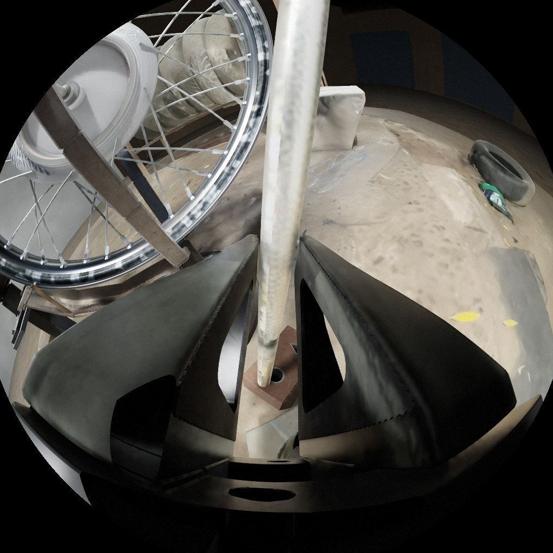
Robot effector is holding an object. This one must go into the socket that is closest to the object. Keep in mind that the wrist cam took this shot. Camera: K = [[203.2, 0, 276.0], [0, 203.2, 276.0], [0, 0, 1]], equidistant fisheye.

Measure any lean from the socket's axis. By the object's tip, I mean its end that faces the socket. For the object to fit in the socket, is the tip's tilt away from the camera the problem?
Yes
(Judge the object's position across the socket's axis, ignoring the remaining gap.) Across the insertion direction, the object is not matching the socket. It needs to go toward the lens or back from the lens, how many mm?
Back from the lens, 10 mm.
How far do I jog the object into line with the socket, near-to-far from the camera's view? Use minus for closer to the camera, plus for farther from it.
+10 mm
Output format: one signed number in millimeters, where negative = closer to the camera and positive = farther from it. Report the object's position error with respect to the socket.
-10
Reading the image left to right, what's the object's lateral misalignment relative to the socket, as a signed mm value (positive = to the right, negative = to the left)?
-11 mm
